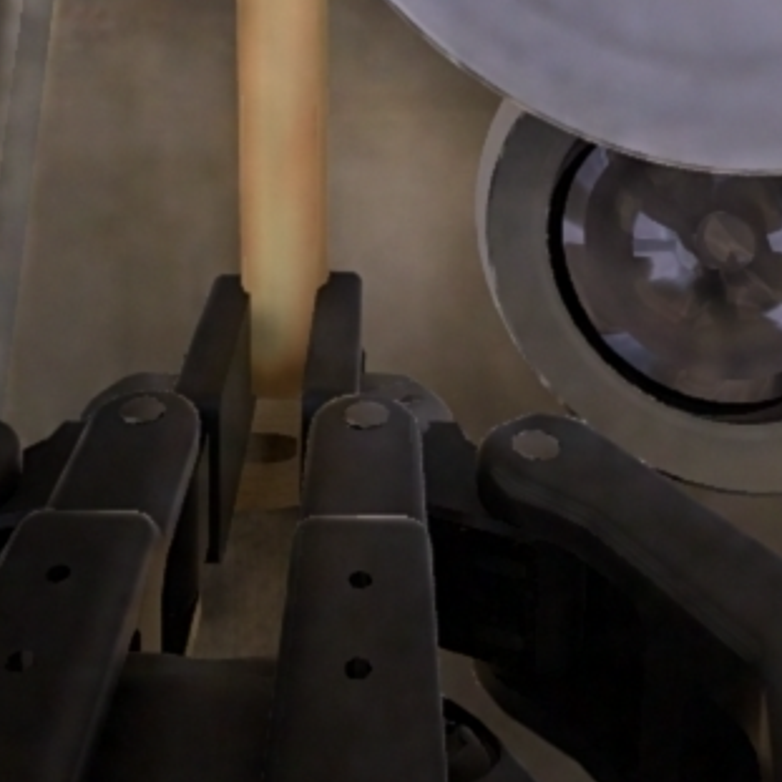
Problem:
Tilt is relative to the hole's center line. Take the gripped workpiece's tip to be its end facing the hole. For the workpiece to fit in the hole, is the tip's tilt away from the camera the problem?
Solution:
Yes
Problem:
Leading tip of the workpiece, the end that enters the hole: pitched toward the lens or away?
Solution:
Away
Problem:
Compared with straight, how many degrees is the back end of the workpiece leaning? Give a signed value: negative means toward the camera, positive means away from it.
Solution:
-14°
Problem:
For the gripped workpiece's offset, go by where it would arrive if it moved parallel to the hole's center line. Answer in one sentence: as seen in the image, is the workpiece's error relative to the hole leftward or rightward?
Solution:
Its error is rightward.
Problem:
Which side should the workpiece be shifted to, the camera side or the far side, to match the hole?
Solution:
The far side, 2.9 mm.
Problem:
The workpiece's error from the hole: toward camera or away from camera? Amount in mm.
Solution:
Toward camera, 2.9 mm.
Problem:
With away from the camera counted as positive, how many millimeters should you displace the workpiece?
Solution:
2.9 mm
